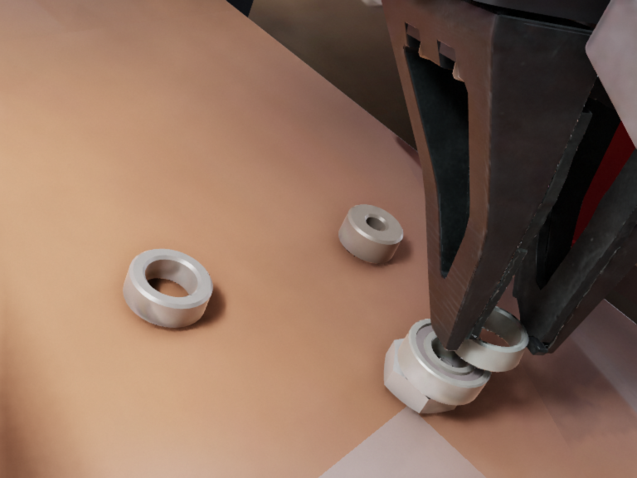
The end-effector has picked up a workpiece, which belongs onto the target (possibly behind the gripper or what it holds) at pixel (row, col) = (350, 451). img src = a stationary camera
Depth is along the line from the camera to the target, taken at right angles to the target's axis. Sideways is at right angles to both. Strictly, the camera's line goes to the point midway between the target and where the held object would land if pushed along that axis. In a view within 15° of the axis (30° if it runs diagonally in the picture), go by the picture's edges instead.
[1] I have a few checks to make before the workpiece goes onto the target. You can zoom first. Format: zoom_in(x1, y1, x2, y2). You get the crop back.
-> zoom_in(350, 190, 580, 420)
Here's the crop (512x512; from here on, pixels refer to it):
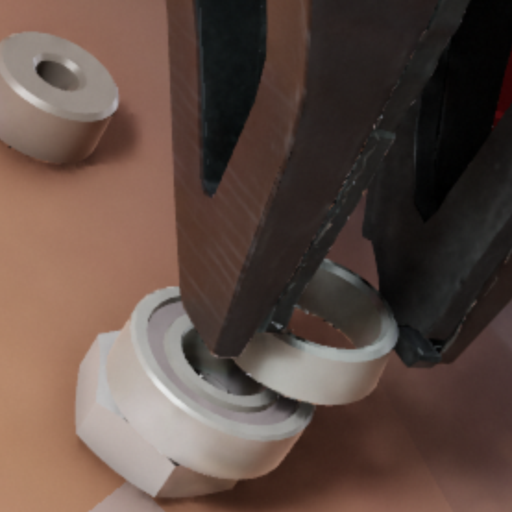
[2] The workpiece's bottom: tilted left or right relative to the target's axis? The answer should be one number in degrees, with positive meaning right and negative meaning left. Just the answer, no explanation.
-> 8
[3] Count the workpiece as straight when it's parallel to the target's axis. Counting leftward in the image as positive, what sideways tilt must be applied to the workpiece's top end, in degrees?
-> -8°
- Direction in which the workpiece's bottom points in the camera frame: [-0.23, 0.82, 0.52]
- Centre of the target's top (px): [226, 357]
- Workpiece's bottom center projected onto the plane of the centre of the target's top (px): [285, 369]
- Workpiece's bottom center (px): [296, 351]
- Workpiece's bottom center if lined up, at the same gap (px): [237, 339]
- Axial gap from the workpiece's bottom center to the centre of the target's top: 2.7 mm
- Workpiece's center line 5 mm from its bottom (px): [312, 315]
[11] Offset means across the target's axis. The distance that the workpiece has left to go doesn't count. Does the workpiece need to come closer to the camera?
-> Yes.
